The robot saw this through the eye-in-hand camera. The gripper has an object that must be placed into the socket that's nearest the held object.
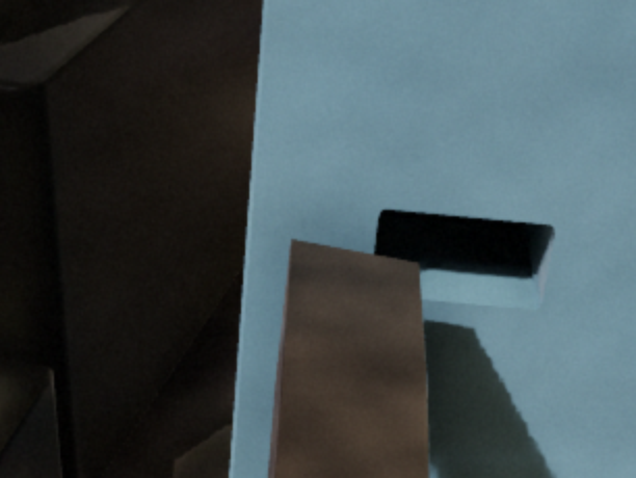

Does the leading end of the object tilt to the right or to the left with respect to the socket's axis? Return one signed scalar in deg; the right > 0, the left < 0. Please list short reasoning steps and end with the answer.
Leading end at [354, 254]
20 mm back along its center line: [350, 412]
If it were straight, that would be at [352, 392]
The difference has a component of 3.9 px to the left
At about 15.12 px/mm, that's 3.9 / 15.12 = 0.3 mm
Its rear end leans asin(0.3 / 20) = 1° that way, so its leading end points to the right
=> 1
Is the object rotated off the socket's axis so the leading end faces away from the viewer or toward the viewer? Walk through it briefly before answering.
Leading end at [354, 254]
20 mm back along its center line: [350, 412]
If it were straight, that would be at [352, 392]
The difference has a component of 20.2 px away from the viewer
At about 12.79 px/mm, that's 20.2 / 12.79 = 1.6 mm
Its rear end leans asin(1.6 / 20) = 5° that way, so its leading end points toward the viewer
=> Toward
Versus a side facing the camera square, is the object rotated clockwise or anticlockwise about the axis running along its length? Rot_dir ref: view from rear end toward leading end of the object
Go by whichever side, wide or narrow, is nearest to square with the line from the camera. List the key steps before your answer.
Across its leading end, its midline runs from [291, 242] to [417, 266]
Square to the camera, that would run from [290, 252] to [419, 256]
So it's rolled about 10° clockwise
=> Clockwise
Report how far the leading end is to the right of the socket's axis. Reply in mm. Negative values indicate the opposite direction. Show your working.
Leading end at [354, 254], socket at [461, 260]
Gap along the axis ≈ 6.9 mm
Pushed straight in, it lands at [355, 215]
Its miss has a component of 103.8 px to the left
Scale that way ≈ 12.3 px/mm
Offset = 103.8 / 12.3 = 8.4 mm
=> -8.4
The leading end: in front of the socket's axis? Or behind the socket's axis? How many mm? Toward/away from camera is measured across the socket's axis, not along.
In front, 4.6 mm
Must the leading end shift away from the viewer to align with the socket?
Yes
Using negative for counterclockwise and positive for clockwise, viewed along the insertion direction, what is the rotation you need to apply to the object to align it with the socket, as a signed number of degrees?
-6°
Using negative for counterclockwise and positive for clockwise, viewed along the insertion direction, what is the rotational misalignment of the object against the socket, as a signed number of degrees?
+6°
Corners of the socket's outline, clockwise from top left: [379, 208], [556, 225], [540, 310], [369, 294]
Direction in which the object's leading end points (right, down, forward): [0.00, -0.57, 0.82]
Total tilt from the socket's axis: 5°
